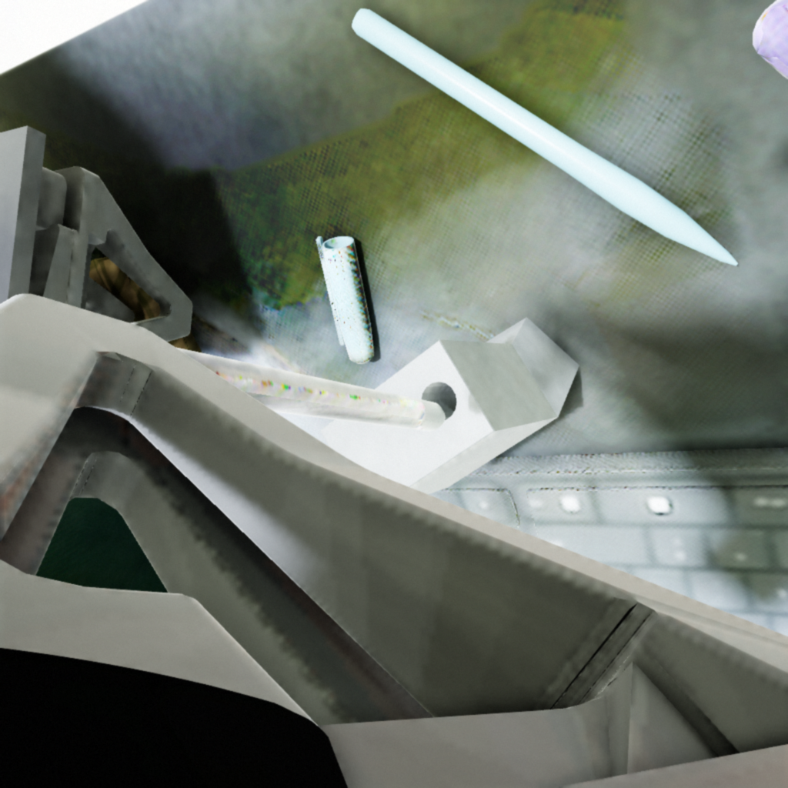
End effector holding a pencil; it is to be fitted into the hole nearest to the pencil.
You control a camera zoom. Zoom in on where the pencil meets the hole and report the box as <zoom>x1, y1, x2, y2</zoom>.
<zoom>330, 230, 630, 530</zoom>
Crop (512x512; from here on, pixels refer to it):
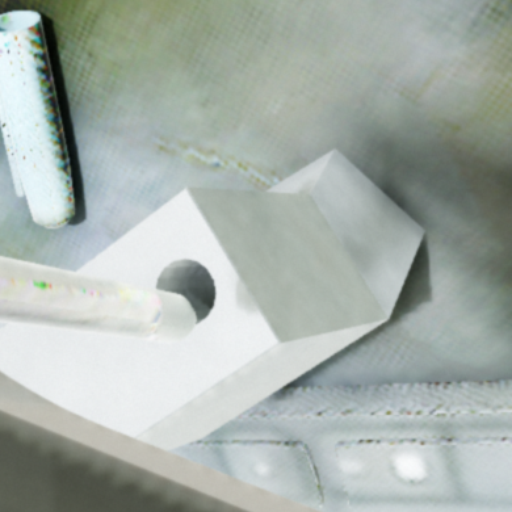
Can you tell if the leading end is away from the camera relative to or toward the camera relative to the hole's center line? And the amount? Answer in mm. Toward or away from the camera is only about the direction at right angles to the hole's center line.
12 mm toward
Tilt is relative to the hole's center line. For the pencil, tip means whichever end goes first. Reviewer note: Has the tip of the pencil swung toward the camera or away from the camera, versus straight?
The tip has swung 2.6° away from the camera.
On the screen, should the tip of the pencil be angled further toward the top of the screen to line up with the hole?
Yes
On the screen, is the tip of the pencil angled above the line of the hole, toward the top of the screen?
No
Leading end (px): [180, 319]
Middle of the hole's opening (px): [185, 292]
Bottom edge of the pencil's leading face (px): [181, 340]
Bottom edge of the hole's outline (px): [189, 326]
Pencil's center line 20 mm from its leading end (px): [109, 307]
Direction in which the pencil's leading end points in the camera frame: [0.46, 0.10, 0.88]
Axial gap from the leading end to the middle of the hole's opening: 27 mm
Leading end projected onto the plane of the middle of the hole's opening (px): [259, 307]
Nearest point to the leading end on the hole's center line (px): [98, 301]
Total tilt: 8.1 deg
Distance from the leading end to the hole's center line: 13 mm
